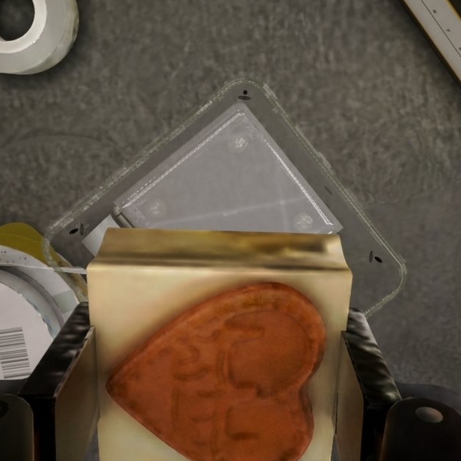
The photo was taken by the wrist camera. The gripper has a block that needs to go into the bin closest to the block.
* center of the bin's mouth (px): (228, 262)

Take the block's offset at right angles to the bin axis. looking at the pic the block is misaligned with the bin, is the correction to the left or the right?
to the right

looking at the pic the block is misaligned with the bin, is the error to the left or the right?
to the left

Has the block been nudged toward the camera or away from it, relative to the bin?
Toward it

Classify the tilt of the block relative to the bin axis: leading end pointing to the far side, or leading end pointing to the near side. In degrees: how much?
12° to the near side

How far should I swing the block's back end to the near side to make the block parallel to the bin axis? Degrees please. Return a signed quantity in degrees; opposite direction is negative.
12

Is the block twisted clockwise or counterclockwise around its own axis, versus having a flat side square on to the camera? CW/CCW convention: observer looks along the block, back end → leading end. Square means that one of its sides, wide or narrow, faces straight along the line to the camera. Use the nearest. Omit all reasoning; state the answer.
counterclockwise
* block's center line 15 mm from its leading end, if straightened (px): (219, 357)
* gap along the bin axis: 73.1 mm
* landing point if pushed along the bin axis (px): (226, 244)
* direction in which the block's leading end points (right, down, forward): [-0.04, -0.36, 0.93]
